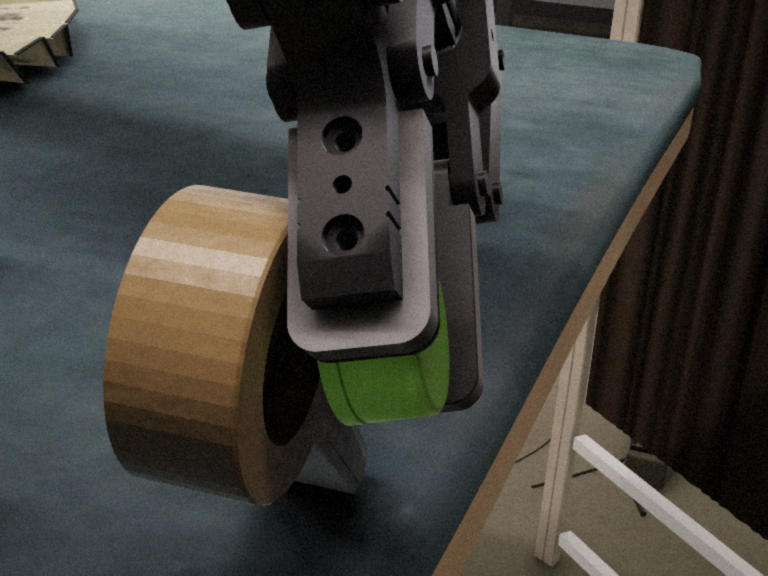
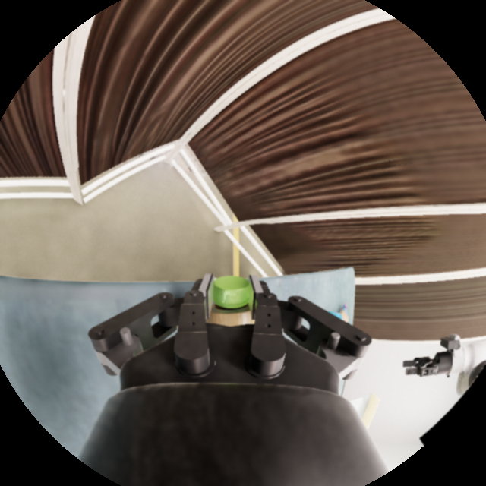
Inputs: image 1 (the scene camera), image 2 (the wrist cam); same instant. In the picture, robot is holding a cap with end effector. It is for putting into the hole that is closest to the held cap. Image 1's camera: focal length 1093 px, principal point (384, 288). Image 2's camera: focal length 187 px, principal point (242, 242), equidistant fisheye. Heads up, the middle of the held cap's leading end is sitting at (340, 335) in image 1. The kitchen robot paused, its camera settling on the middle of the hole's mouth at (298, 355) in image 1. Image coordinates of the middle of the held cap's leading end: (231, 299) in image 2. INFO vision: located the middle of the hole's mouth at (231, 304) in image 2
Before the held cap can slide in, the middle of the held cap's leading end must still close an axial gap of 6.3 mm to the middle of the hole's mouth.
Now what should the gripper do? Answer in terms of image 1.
Tilt the cap's rear end 16 deg toward the bottom of the picture, pivoting on its leading end. Shift the cap 4.6 mm toward the bottom of the picture and 0.8 mm toward the viewer. Then slide it straight in.
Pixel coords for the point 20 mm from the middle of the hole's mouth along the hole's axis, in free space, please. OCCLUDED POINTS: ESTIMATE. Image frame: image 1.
(412, 377)
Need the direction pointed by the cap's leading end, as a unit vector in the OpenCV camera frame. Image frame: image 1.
[-0.97, 0.12, 0.23]
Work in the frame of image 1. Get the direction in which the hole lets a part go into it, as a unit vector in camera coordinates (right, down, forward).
[-0.96, -0.17, 0.24]
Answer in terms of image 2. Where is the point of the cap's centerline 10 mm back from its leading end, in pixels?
(231, 288)
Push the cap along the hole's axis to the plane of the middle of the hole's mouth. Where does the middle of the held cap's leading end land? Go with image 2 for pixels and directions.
(231, 306)
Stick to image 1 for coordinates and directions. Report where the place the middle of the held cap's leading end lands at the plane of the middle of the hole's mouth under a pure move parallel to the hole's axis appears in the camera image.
(305, 328)
